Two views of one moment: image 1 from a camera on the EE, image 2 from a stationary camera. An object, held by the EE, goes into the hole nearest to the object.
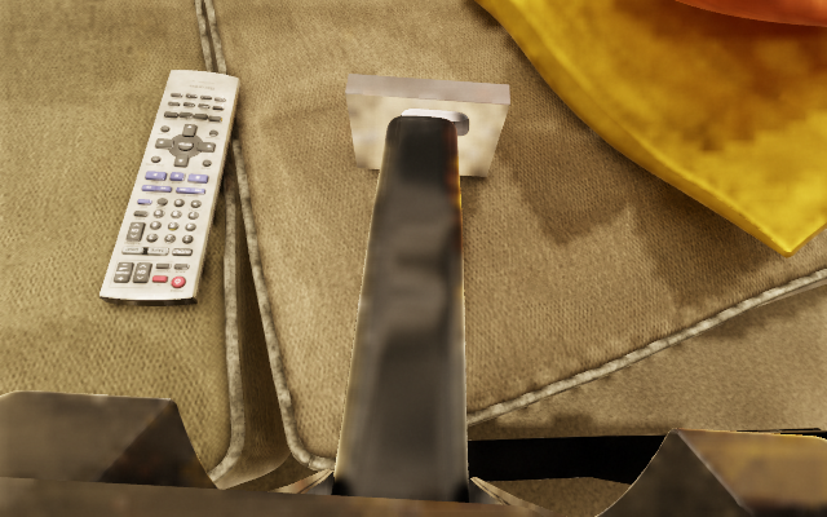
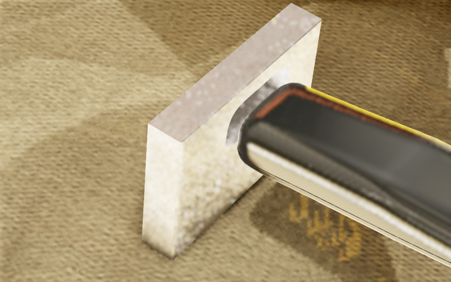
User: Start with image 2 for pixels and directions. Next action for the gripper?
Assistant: Tilt the object's rear end 5 degrees down in the image and 5 degrees away from the camera, pivoting on its leading end. Shift the object 0.3 cm up in the image and 0.7 cm away from the camera. Then guide it straight in.
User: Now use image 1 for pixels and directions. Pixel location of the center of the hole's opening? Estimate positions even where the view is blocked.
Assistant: (434, 123)
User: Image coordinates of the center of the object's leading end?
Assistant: (422, 126)
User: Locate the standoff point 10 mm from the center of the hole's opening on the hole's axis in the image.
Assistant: (433, 136)
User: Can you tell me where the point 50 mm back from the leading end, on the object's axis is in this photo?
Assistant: (418, 188)
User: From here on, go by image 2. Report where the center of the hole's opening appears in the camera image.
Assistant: (258, 105)
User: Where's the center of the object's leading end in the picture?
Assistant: (260, 115)
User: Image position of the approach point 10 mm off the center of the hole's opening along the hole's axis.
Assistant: (279, 117)
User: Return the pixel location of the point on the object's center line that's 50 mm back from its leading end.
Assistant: (366, 164)
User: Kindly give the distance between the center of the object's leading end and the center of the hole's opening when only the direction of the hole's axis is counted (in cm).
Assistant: 0.5 cm
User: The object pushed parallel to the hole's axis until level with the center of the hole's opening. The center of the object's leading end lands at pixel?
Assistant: (249, 109)
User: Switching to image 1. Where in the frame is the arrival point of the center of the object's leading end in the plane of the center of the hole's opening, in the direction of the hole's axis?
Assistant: (423, 119)
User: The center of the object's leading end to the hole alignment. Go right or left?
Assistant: Right
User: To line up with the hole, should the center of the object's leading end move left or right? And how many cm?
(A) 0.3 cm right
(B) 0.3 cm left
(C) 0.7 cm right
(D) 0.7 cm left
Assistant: C
